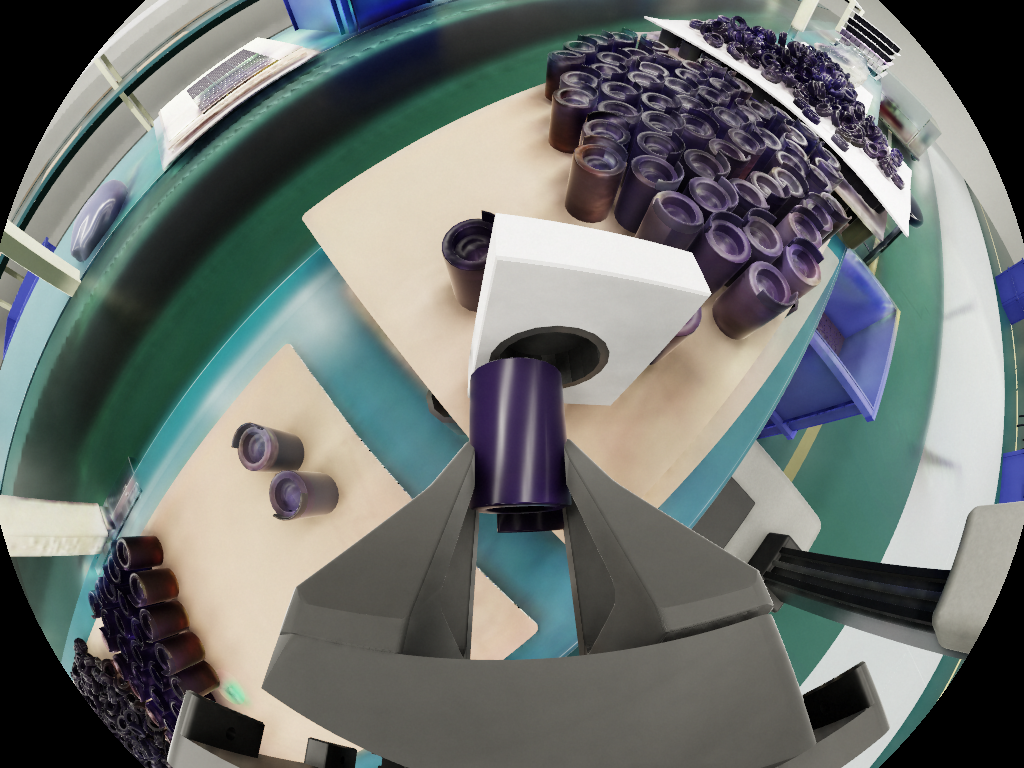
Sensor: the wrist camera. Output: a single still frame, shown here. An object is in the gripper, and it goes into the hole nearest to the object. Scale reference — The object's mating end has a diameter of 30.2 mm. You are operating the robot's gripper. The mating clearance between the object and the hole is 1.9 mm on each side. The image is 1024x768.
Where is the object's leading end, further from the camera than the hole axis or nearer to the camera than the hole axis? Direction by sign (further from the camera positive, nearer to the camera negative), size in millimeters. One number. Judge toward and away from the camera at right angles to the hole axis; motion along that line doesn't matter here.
+2.3

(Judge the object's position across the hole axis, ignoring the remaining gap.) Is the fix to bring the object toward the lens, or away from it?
Toward the lens, 2.3 mm.

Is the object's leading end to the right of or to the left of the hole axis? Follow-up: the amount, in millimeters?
Left, 11.6 mm

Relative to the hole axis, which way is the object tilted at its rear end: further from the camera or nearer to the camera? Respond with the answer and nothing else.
Further

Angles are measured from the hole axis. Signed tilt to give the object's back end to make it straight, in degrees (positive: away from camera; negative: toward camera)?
-3.3°

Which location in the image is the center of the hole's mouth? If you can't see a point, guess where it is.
[549, 362]

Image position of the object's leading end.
[515, 378]

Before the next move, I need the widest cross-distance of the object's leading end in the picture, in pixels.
91 px

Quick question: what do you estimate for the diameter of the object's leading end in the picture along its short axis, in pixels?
40 px

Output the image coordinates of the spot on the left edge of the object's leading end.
[470, 381]

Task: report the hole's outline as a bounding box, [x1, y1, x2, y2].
[497, 331, 600, 386]

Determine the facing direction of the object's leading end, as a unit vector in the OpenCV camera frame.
[-0.03, -0.91, 0.42]

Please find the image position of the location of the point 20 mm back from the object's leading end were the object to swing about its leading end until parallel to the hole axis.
[518, 434]

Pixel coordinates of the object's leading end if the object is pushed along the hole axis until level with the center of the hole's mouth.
[515, 368]
